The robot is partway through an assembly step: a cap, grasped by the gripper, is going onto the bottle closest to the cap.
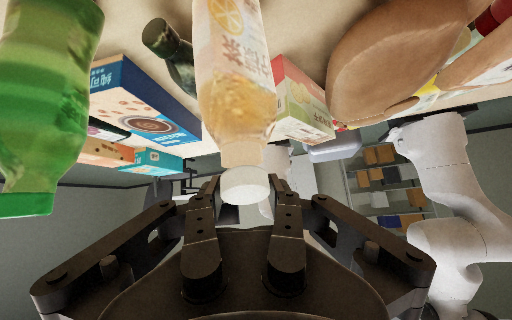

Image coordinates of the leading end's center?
[244, 177]
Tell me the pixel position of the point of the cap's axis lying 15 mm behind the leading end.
[245, 194]
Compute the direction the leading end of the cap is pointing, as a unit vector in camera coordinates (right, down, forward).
[-0.12, -0.83, 0.55]
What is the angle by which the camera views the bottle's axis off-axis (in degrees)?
77°
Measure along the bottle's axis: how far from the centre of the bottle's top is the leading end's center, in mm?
9.0 mm
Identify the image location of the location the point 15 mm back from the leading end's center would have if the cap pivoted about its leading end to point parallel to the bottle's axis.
[245, 195]
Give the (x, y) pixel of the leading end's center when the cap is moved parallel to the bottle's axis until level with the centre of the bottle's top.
[243, 166]
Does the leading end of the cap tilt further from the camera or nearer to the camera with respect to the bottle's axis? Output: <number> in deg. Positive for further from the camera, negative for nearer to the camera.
+20
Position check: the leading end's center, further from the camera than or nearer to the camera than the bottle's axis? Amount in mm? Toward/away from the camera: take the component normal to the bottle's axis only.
Hard to tell from this view: somewhere between 1.0 mm further and 17.0 mm further. I'd look again from closer, or from another side.
